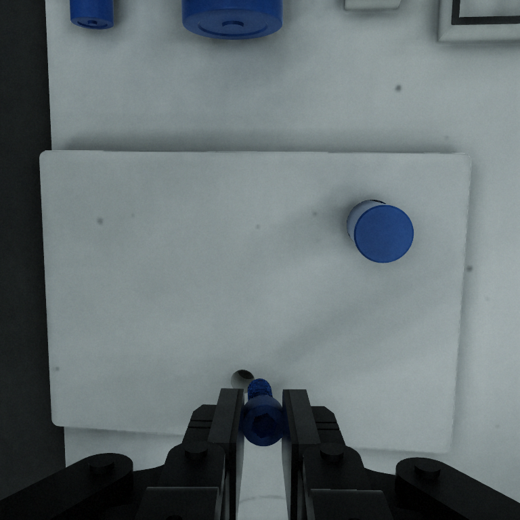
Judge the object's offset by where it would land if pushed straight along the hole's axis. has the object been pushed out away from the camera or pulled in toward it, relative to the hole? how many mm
pulled in toward the camera, 4.8 mm

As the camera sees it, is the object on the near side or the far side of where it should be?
the near side

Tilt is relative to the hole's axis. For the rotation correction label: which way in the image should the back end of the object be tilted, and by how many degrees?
Left, 9°

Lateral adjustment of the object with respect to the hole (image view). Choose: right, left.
Left

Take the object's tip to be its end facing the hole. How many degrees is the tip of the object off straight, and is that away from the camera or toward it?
4°, away from the camera
